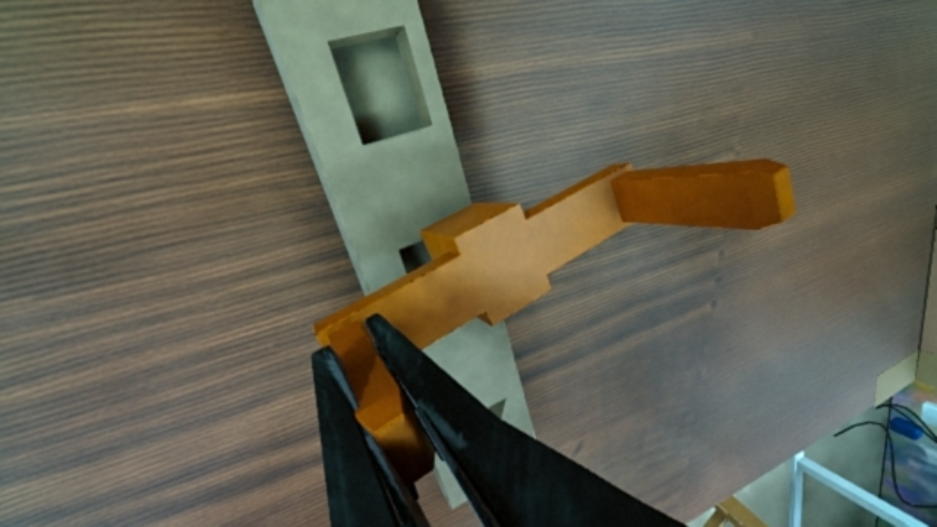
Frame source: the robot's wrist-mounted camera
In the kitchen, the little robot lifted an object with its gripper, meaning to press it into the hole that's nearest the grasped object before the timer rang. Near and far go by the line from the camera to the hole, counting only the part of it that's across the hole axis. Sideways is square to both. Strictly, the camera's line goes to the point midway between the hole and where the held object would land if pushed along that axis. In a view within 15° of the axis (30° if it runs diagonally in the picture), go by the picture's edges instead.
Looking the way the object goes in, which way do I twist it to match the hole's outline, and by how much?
Clockwise, 6°
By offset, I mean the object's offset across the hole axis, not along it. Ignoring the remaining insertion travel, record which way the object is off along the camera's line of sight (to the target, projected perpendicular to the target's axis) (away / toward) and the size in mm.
Away, 1 mm
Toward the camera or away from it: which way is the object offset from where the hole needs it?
Away
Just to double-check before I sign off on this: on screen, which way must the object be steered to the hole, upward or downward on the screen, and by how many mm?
Downward, 11 mm
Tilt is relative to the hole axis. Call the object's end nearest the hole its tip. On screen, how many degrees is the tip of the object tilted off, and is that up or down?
4°, down
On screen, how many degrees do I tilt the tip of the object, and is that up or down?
4°, up
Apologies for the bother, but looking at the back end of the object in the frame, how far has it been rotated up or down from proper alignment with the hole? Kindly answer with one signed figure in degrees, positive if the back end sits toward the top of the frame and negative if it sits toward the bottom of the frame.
+4°
